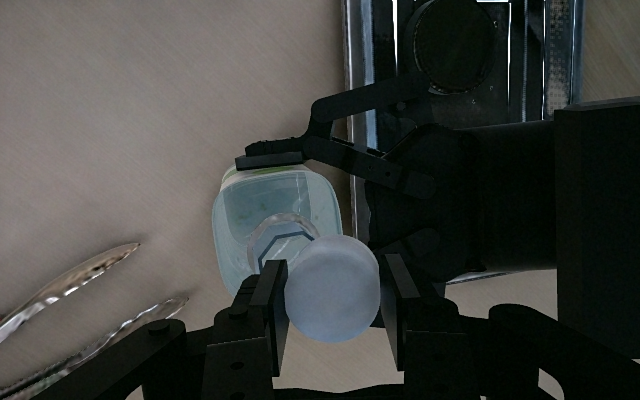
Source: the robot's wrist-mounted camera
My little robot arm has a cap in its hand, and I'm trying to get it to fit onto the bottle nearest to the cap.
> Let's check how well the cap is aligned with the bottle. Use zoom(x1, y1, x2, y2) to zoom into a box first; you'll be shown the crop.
zoom(170, 170, 390, 390)
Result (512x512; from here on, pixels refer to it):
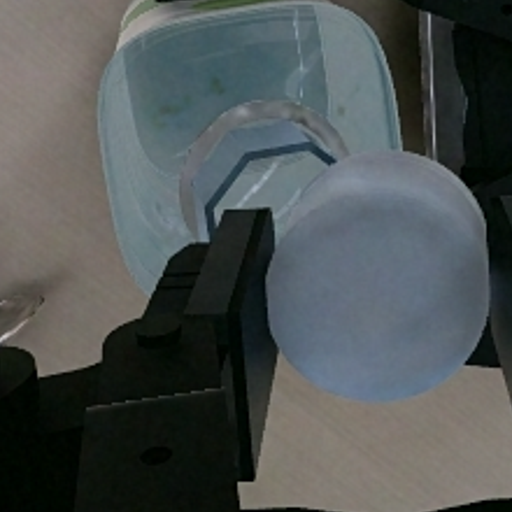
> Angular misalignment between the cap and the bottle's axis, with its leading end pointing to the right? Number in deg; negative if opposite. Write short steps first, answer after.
Leading end at (385, 247)
20 mm back along its center line: (388, 301)
If it were straight, that would be at (429, 293)
The difference has a component of 38.7 px to the left
At about 6.9 px/mm, that's 38.7 / 6.9 = 5.6 mm
Its rear end leans asin(5.6 / 20) = 16° that way, so its leading end points to the right
So: 16
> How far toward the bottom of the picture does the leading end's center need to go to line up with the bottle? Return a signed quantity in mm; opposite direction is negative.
-2.4
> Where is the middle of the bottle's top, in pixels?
(288, 223)
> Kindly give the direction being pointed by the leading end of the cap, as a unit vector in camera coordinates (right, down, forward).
[0.01, -0.21, 0.98]
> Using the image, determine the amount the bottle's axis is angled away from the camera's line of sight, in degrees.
21°
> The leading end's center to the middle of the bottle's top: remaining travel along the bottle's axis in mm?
8.6 mm
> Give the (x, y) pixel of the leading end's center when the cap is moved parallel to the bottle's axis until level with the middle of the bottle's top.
(369, 230)
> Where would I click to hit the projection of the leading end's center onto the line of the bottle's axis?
(300, 240)
